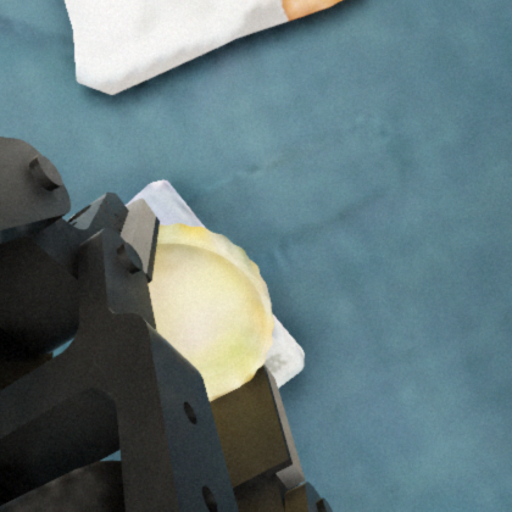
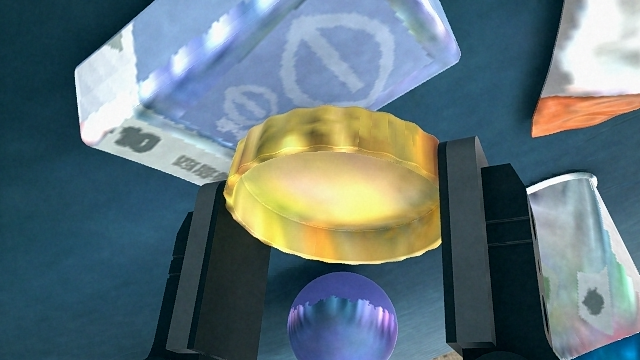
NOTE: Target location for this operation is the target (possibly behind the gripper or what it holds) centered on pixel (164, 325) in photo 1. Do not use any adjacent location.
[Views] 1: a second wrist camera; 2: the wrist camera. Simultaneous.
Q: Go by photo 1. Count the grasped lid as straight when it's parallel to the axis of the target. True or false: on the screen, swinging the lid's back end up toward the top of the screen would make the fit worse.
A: False

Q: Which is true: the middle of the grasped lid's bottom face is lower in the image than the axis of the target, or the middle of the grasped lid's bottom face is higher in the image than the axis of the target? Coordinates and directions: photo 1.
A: Higher

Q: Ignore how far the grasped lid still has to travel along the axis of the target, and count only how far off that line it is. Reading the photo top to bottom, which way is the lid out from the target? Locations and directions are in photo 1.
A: Toward the top
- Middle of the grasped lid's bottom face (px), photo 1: (177, 306)
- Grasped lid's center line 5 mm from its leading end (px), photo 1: (175, 317)
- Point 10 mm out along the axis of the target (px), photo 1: (160, 331)
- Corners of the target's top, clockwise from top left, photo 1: (30, 282), (153, 181), (308, 371), (177, 475)
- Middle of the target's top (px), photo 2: (286, 101)
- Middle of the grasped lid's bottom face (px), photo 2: (343, 176)
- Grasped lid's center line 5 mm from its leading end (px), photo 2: (341, 195)
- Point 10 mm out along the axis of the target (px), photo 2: (299, 137)
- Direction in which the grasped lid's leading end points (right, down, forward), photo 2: [0.11, -0.84, 0.54]
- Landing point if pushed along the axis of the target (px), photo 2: (317, 110)
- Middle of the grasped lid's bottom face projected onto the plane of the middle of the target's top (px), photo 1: (182, 299)

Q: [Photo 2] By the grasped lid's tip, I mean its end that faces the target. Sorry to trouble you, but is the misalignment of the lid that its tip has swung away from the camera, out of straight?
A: Yes

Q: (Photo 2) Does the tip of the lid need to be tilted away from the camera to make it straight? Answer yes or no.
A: no

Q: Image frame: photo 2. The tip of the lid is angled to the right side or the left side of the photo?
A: It is angled to the right side.

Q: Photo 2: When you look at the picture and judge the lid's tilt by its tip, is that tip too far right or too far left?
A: The tip is too far right.
